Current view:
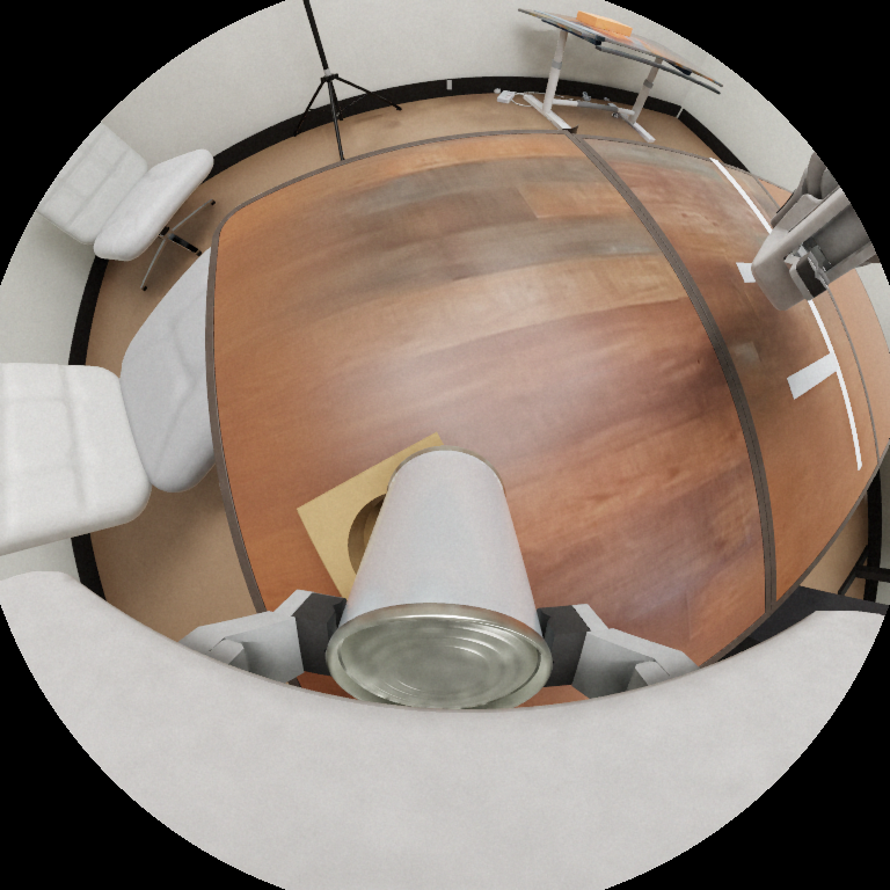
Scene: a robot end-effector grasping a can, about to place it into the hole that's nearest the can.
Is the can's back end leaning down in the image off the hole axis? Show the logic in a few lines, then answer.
Leading end at [446, 500]
50 mm back along its center line: [442, 578]
If it were straight, that would be at [442, 509]
The difference has a component of 71.6 px down in the image
At about 3.17 px/mm, that's 71.6 / 3.17 = 22.6 mm
Its back end leans asin(22.6 / 50) = 27° that way, so its leading end points up in the image
Answer: yes

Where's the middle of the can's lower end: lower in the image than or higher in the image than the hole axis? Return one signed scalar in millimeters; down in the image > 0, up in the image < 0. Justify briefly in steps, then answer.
Leading end at [446, 500], hole at [404, 549]
Gap along the axis ≈ 12.2 mm
Pushed straight in, it lands at [446, 499]
Its miss has a component of 50.6 px up in the image
Scale that way ≈ 2.01 px/mm
Offset = 50.6 / 2.01 = 25.2 mm
Answer: -25.2
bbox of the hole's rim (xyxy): [347, 491, 463, 603]
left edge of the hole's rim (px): [347, 546]
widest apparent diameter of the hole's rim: 117 px
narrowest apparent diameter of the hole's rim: 111 px
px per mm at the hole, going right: 2.0
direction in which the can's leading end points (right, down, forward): [0.02, -0.34, 0.94]
